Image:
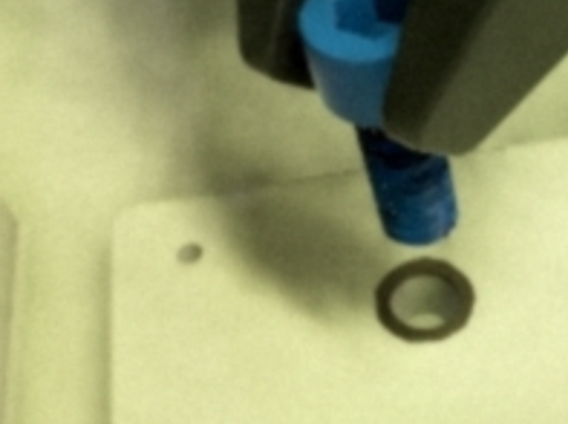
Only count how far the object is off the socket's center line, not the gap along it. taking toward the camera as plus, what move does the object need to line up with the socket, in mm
-4 mm

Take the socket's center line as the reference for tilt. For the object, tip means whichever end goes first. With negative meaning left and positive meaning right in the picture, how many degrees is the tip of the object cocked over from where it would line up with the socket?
6°

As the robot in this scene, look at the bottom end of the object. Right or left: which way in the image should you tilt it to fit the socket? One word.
left
